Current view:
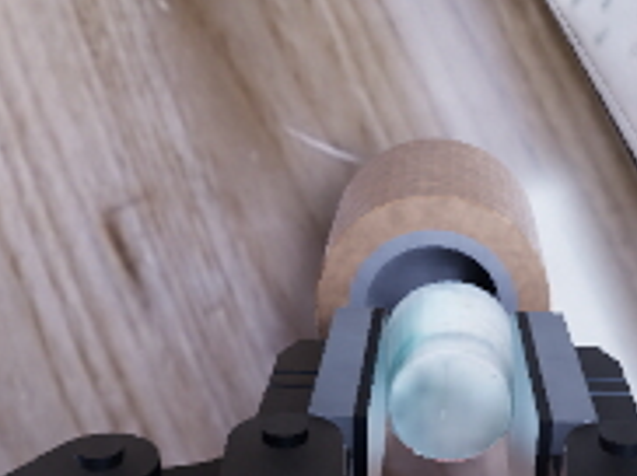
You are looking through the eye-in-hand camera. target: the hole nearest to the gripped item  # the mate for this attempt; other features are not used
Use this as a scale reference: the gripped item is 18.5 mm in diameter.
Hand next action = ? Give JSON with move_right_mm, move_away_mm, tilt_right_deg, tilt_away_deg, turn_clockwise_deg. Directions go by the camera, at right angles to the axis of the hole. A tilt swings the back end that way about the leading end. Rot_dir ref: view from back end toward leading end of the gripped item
{"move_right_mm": -2.4, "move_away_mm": -3.0, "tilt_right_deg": 0, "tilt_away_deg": 0, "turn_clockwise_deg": 0}
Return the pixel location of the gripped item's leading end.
(449, 342)
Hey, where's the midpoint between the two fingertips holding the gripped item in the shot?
(447, 394)
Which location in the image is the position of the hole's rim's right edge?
(500, 310)
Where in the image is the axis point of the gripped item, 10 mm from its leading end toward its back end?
(449, 373)
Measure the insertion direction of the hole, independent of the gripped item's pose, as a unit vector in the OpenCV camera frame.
[0.02, -0.46, 0.89]
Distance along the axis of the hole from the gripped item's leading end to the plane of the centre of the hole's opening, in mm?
4 mm
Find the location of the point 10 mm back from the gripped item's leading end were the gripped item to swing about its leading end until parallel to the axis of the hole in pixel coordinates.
(449, 373)
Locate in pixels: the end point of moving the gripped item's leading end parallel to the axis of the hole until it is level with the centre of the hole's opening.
(449, 329)
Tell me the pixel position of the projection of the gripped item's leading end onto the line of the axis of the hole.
(432, 322)
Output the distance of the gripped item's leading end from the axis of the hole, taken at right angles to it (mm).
4
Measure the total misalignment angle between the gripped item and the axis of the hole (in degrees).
0
